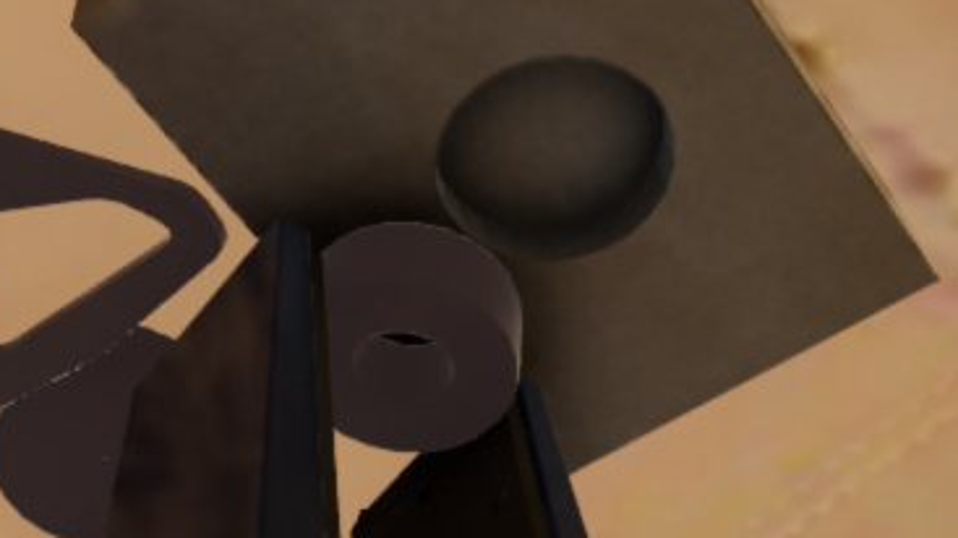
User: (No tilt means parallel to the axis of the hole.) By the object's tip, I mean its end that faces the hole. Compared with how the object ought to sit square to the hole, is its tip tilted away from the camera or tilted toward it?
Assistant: Toward it
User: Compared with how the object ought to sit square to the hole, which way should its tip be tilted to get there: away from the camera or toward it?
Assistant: Away from the camera
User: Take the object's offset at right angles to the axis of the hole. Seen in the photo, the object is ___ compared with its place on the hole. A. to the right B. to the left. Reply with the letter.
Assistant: B
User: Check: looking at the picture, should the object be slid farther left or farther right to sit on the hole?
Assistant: Farther right
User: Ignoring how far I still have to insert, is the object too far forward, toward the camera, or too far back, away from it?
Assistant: It's too far back.
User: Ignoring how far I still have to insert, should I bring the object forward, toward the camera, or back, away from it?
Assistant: I should bring it forward.
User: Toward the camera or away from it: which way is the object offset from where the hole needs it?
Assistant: Away
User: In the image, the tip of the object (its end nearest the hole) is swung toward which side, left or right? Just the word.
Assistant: right
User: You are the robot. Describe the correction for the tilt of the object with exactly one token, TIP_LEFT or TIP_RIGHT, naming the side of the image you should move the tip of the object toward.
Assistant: TIP_LEFT
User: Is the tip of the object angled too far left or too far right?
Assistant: Too far right
